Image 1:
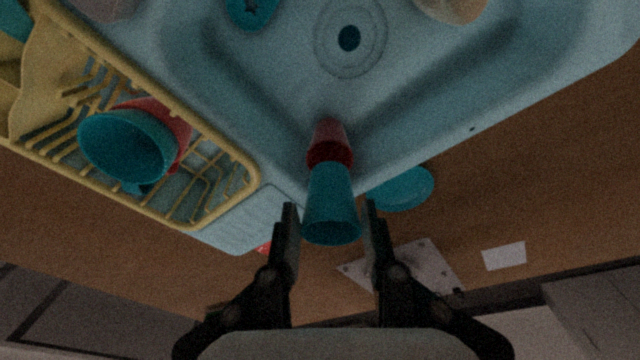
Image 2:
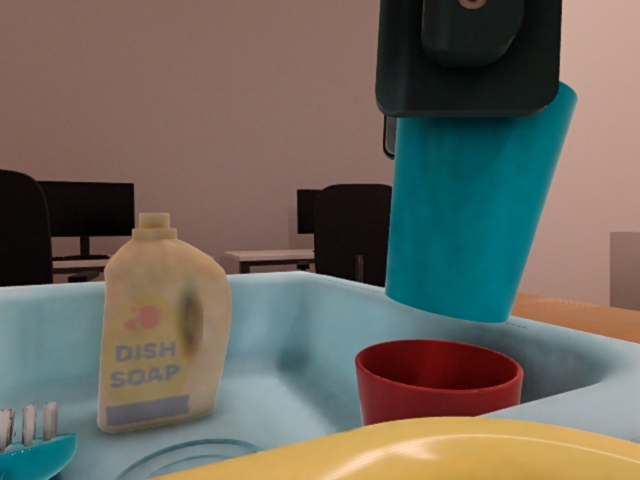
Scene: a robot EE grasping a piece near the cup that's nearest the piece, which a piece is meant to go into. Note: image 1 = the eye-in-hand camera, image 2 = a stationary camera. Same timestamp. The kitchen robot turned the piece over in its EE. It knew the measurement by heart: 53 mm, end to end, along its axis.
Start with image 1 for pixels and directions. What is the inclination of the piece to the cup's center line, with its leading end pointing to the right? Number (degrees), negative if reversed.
0
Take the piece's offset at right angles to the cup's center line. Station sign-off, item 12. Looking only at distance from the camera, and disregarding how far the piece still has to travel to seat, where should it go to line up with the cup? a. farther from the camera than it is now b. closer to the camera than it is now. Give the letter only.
b
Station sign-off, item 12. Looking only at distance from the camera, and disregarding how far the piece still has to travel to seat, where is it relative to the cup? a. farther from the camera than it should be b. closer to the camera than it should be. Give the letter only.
a
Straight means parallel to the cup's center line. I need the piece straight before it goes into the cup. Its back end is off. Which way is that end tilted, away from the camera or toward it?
Away from the camera.
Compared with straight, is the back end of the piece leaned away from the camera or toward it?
Away from the camera
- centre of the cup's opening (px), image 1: (329, 160)
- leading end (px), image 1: (329, 173)
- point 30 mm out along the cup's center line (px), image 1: (329, 184)
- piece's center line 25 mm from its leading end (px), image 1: (330, 199)
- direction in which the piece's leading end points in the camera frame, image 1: [0.01, -0.78, 0.62]
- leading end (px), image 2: (443, 305)
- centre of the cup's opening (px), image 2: (434, 360)
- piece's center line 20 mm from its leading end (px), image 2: (457, 229)
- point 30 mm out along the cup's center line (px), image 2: (433, 246)
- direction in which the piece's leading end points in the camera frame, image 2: [-0.16, 0.98, 0.05]
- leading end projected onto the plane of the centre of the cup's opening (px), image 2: (444, 360)
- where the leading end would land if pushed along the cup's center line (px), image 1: (329, 163)
